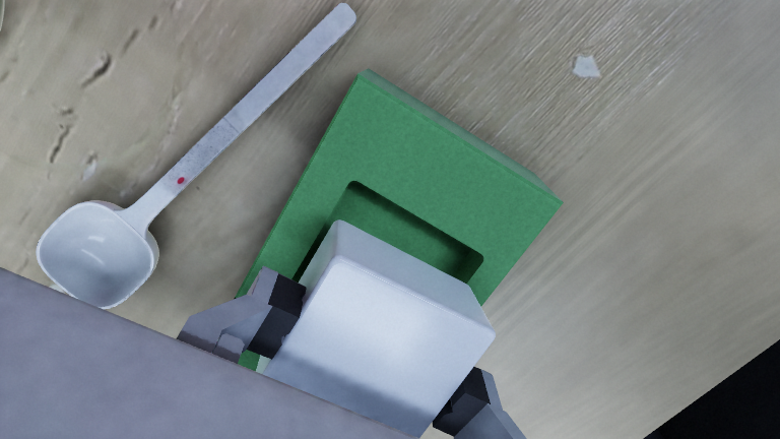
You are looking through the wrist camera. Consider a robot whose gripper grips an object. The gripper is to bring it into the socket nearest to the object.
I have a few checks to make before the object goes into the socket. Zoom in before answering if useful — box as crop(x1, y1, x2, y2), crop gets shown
crop(210, 29, 620, 439)
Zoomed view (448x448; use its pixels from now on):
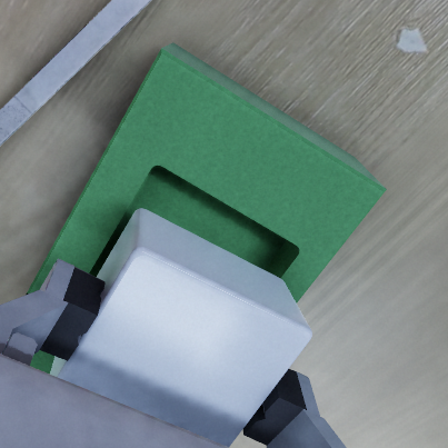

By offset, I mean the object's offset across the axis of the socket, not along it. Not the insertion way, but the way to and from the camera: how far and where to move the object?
8.8 mm closer to the camera

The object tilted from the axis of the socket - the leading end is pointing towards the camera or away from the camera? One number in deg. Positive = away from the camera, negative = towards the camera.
1

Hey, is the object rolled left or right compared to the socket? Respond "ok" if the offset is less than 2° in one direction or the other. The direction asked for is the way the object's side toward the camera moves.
ok

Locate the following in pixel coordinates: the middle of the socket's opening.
(186, 272)

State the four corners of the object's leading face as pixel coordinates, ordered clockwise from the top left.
(138, 204), (287, 281), (200, 403), (56, 343)

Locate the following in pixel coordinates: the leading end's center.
(172, 312)

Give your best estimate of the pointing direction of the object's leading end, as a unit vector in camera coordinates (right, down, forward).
[-0.10, -0.35, 0.93]

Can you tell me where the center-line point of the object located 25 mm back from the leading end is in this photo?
(176, 360)

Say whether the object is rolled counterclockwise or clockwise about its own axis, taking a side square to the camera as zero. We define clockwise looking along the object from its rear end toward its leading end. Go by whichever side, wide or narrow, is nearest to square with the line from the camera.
Clockwise

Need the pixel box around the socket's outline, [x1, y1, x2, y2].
[76, 162, 302, 367]

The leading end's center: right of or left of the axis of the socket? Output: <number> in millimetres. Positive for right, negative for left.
-2.7

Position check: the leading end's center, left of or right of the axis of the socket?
Left

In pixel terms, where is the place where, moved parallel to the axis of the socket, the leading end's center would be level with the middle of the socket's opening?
(175, 293)

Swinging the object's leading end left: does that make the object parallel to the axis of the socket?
No
